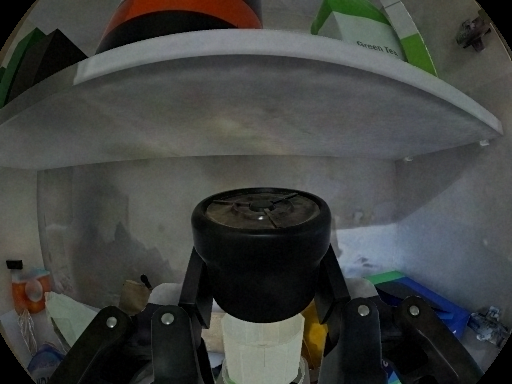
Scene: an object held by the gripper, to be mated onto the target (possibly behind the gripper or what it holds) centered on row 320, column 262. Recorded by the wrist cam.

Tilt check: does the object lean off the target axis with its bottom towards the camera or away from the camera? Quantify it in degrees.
Away, 16°

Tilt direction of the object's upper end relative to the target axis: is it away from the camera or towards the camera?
Towards
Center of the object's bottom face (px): (263, 283)
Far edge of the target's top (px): (263, 300)
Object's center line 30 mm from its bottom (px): (262, 224)
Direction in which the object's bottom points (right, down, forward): [0.03, 0.96, 0.26]
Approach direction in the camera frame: [0.01, 1.00, -0.01]
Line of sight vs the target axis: 54°
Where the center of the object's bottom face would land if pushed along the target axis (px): (264, 321)
